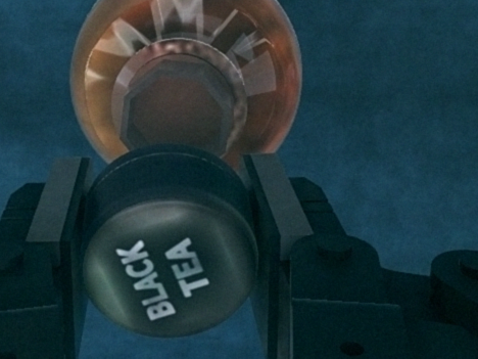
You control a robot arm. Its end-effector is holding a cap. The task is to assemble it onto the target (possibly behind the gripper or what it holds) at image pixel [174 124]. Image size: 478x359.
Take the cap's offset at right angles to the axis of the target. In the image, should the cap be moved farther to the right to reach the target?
No
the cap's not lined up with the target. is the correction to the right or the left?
to the left
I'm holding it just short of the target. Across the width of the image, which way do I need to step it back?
To the left.
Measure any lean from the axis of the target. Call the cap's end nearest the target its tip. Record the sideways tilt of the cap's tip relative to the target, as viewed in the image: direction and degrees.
Left, 7°
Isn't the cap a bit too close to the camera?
No
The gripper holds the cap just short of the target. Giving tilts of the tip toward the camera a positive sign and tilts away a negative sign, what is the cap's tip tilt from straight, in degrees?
+13°
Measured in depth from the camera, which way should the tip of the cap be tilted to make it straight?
Away from the camera
